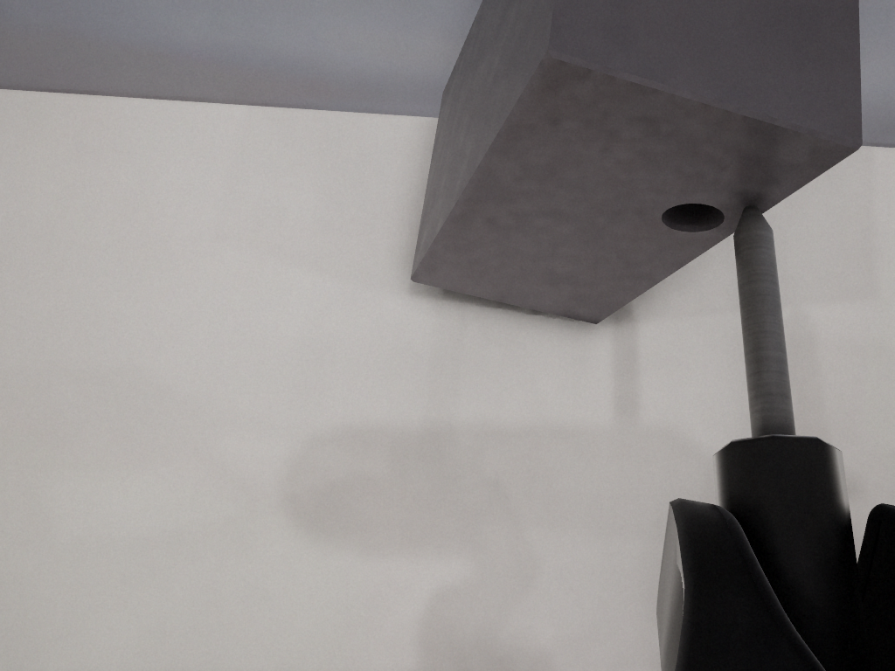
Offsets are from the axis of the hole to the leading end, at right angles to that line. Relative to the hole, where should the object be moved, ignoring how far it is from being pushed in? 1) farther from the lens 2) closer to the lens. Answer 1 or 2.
1

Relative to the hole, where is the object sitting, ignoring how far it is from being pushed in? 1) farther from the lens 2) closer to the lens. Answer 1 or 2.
2

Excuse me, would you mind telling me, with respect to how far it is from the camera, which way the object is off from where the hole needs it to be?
Too near the camera

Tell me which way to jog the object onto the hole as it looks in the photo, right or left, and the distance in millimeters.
Left, 9.1 millimeters

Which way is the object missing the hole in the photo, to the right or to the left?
It's missing it to the right.

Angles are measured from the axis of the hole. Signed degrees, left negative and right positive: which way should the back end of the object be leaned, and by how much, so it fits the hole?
-6°

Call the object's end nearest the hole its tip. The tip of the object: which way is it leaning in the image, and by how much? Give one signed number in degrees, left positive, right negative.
6°

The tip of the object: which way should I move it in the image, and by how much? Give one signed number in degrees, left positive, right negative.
-6°
